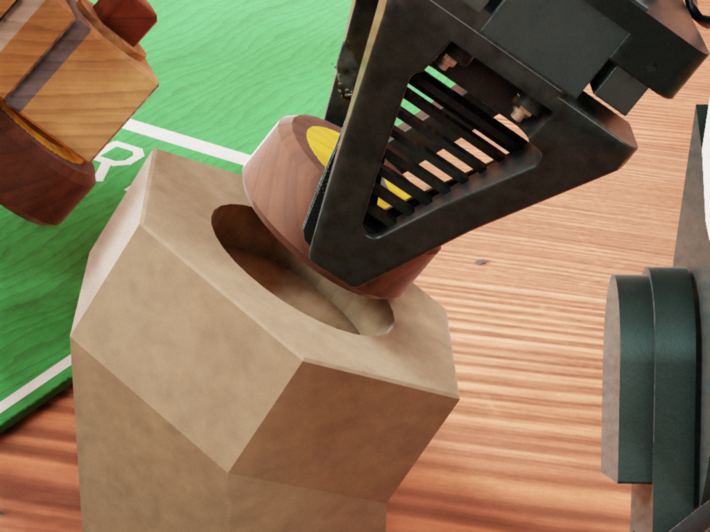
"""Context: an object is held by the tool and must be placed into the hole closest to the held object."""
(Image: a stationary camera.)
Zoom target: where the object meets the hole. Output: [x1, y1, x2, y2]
[120, 60, 480, 420]
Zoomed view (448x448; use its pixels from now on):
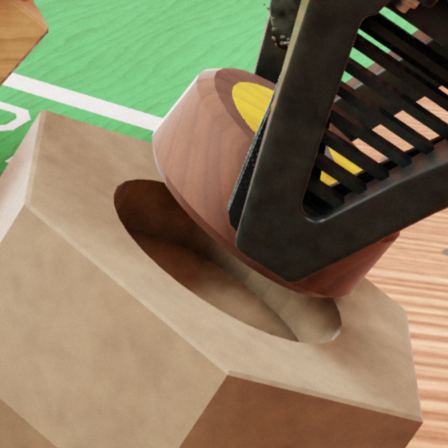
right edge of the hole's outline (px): (340, 332)
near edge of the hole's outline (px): (202, 299)
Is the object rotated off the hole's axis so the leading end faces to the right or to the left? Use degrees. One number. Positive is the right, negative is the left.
-6
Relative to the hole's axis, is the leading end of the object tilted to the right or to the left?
left
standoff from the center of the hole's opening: 3.4 mm
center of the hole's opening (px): (228, 259)
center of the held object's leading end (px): (247, 218)
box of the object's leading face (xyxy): [149, 136, 342, 302]
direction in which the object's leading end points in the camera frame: [-0.61, 0.73, 0.32]
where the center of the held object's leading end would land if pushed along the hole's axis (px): (238, 231)
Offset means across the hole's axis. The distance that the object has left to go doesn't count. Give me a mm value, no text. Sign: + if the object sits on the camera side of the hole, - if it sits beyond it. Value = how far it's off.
-17.6
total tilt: 6°
